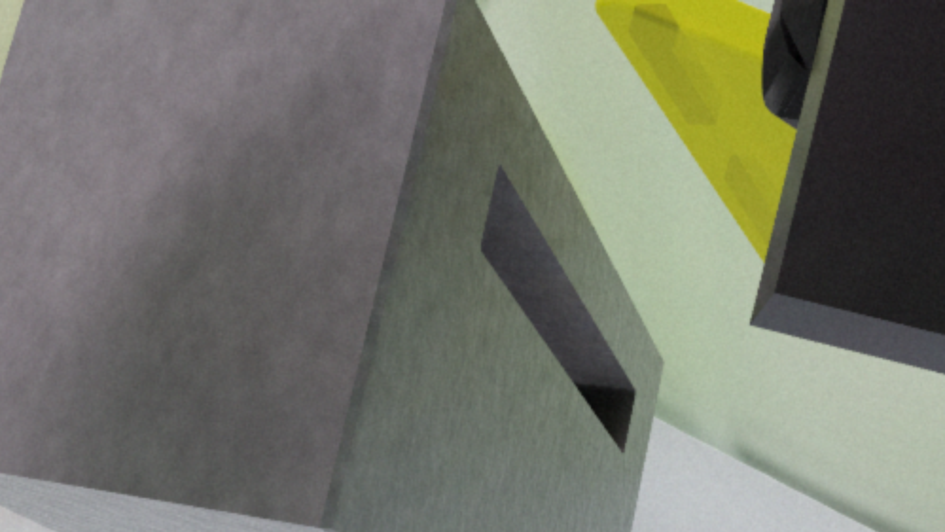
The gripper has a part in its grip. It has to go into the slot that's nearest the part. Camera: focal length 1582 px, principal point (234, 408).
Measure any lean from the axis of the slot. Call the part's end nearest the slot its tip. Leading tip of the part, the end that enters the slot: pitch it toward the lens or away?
Toward the lens
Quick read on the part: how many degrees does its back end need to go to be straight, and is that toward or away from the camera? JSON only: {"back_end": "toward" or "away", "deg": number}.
{"back_end": "away", "deg": 9}
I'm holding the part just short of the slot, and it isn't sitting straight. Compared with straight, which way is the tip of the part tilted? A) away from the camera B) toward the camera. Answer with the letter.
A
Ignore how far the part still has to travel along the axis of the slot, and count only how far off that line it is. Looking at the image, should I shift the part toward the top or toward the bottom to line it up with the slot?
Shift it toward the bottom of the image.
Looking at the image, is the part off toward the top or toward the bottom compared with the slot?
It's off toward the top of the image.
